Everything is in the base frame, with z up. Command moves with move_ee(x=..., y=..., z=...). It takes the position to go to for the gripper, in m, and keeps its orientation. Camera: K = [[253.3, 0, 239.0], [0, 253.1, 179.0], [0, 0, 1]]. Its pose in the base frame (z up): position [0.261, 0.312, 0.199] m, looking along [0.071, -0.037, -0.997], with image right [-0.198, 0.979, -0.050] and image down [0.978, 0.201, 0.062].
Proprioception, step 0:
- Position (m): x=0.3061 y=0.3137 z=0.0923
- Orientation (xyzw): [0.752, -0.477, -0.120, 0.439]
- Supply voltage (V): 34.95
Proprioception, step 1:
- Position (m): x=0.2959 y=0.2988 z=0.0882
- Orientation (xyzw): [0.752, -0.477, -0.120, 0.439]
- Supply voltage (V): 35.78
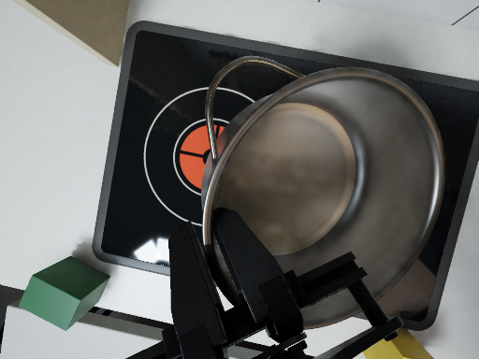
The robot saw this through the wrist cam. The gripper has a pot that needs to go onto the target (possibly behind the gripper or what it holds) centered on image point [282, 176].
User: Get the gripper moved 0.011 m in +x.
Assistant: move_ee(x=0.3069, y=0.2988, z=0.0882)

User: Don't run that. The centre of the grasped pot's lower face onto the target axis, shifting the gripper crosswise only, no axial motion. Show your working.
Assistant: Now at x=0.2959 y=0.2988 z=0.0882
Move by x=-0.0029 y=0.0001 z=0.0000
x: 0.2959 - 0.0029 = 0.2930
y: 0.2988 + 0.0001 = 0.2989
z: 0.0882 + 0.0000 = 0.0882
=> move_ee(x=0.2930, y=0.2989, z=0.0882)
